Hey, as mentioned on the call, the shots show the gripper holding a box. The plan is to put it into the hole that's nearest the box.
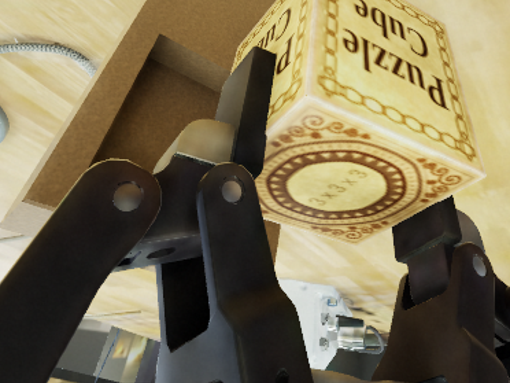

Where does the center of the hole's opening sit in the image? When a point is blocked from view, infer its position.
[197, 122]

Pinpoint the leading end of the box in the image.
[292, 139]

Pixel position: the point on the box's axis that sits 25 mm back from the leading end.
[331, 105]

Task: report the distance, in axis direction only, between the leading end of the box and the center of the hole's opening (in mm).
40

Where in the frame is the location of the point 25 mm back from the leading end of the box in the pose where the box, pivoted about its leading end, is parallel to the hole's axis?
[337, 110]

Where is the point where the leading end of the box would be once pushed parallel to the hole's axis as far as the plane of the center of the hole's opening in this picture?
[233, 175]

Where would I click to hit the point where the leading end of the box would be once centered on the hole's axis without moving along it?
[250, 79]

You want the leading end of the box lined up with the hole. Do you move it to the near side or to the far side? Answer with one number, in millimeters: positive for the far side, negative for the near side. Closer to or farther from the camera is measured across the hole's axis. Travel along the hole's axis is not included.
-1

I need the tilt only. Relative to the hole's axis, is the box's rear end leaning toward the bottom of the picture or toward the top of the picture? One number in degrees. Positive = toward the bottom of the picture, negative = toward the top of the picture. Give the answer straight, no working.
-6

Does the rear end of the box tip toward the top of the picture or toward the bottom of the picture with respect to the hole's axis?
Up

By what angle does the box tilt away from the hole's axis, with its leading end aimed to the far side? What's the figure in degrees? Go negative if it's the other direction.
2

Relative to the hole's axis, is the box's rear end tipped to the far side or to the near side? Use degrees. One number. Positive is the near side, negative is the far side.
2
